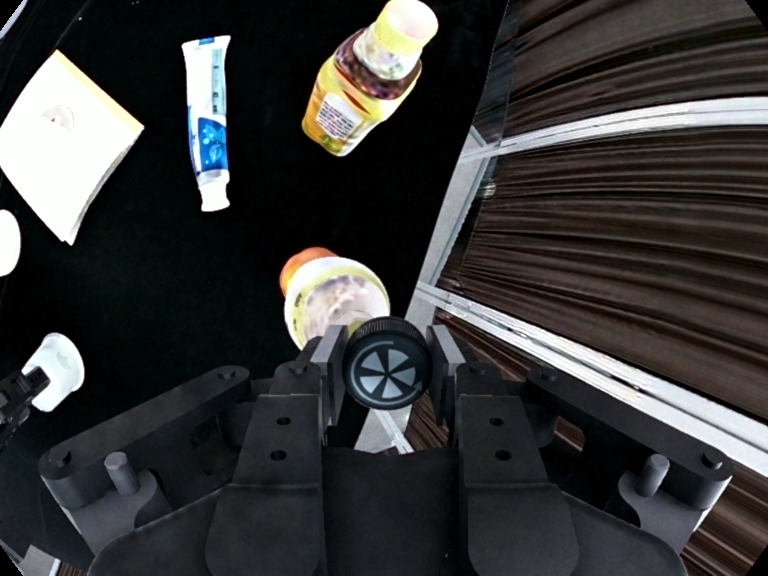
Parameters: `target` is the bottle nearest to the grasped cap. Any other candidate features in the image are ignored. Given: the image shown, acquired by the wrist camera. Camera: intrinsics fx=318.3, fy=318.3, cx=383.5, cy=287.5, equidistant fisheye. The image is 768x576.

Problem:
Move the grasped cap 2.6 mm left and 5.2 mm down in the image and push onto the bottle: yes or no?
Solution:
No. Tilt the grasped cap's tail end 19 degrees right, pivoting on its leading end. Then make that move, and slide it straight on.
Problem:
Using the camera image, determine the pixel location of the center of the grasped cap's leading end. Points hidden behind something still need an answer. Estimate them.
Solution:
(386, 355)
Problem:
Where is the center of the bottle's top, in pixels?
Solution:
(360, 343)
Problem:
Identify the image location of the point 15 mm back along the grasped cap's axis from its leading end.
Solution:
(387, 373)
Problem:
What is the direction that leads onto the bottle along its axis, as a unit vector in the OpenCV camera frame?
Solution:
[-0.33, -0.18, 0.93]
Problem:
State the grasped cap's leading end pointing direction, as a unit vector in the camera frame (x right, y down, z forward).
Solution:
[0.00, -0.21, 0.98]
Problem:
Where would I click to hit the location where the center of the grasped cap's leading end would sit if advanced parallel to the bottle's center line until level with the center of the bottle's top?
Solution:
(366, 332)
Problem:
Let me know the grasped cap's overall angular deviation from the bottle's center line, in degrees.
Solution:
19 degrees
